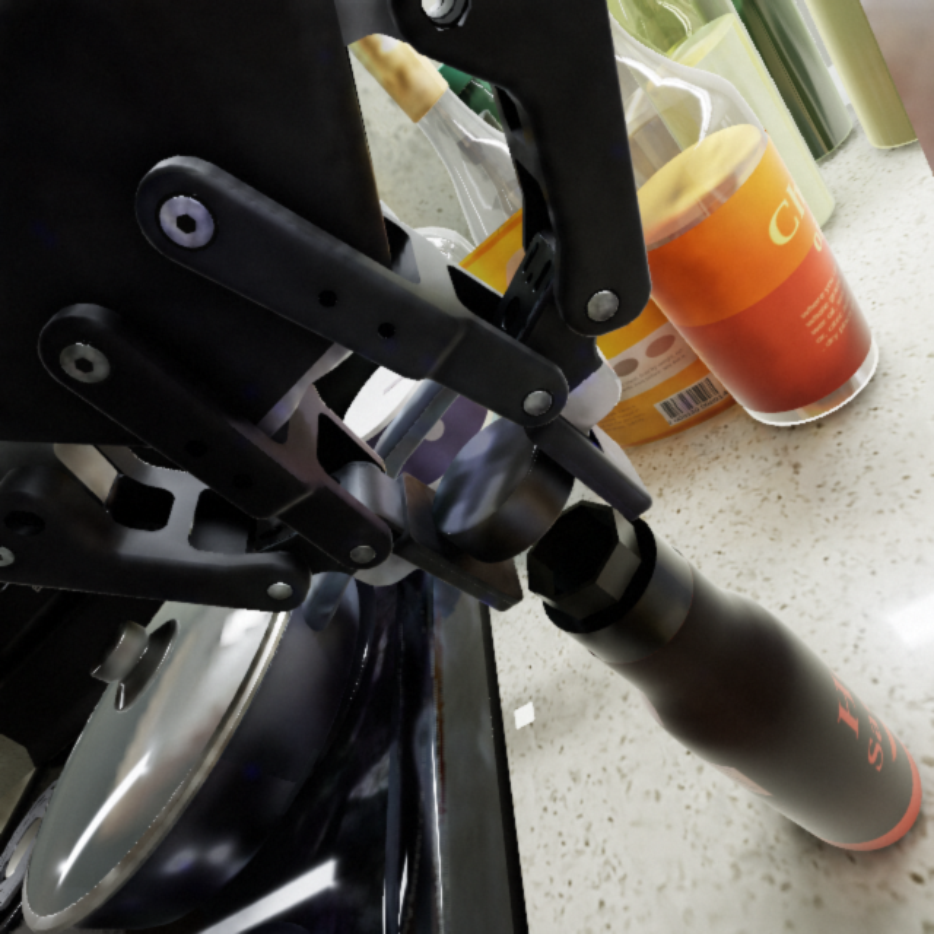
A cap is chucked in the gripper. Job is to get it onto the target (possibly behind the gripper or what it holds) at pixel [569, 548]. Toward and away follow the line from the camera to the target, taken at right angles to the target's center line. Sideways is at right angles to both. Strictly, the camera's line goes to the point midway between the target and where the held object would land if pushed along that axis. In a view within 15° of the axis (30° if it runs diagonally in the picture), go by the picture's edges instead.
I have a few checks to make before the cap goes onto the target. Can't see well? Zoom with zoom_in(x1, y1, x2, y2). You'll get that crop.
zoom_in(450, 400, 710, 660)
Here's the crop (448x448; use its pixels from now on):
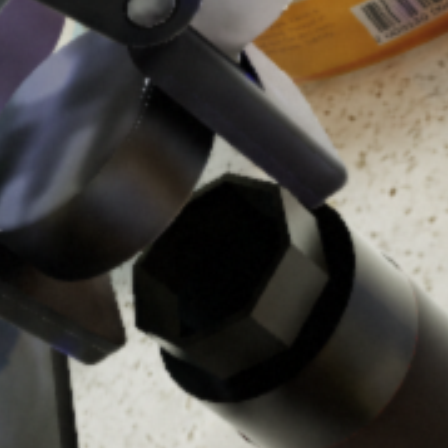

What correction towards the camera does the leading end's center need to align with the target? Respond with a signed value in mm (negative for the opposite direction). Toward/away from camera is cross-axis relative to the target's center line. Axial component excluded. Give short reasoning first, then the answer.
Leading end at (120, 175), target at (206, 255)
Gap along the axis ≈ 15.9 mm
Pushed straight on, it lands at (195, 237)
Its miss has a component of 20.0 px further from the camera
Scale that way ≈ 4.73 px/mm
Offset = 20.0 / 4.73 = 4.2 mm
So: 4.2

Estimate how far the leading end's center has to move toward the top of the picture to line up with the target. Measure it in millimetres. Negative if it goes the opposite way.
-0.9
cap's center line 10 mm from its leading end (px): (68, 131)
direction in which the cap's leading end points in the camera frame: [0.70, 0.57, 0.43]
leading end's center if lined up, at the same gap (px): (130, 192)
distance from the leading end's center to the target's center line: 4.3 mm
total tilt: 2°
